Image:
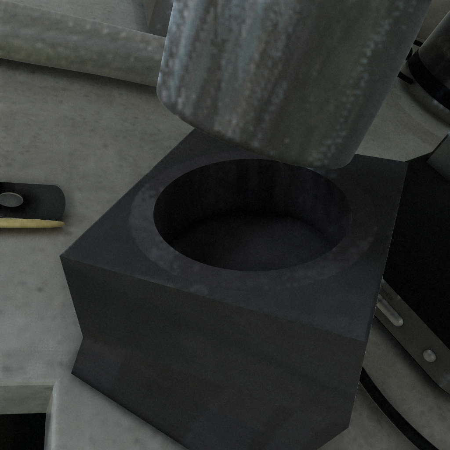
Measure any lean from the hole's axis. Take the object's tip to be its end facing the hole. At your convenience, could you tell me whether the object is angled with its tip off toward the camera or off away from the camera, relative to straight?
Toward
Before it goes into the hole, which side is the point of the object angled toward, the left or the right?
It's angled toward the left.
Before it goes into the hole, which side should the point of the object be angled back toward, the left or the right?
It should be angled back toward the right.
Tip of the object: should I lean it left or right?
Right.
